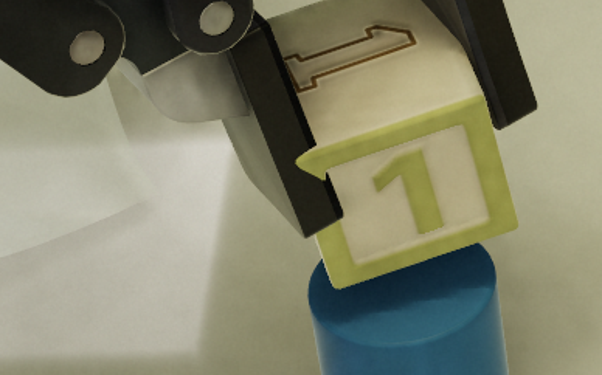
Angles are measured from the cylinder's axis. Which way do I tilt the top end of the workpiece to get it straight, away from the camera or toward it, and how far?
Away from the camera, 7 degrees
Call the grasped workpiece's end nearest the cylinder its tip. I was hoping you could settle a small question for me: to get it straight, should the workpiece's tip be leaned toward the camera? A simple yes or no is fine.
Yes
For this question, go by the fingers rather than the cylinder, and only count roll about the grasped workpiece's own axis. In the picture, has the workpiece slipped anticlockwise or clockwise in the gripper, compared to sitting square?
clockwise
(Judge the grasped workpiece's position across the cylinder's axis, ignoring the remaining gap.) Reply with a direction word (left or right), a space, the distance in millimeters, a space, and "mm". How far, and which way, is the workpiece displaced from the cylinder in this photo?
right 1.9 mm
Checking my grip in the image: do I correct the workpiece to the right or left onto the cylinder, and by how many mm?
Left, 1.9 mm
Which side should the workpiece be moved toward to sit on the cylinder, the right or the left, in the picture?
left
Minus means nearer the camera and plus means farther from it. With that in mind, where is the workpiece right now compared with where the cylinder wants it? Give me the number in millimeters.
+8.1 mm
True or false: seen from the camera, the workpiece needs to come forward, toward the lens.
True
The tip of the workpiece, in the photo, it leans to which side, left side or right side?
right
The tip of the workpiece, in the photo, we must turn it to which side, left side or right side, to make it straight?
left
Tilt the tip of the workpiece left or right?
Left
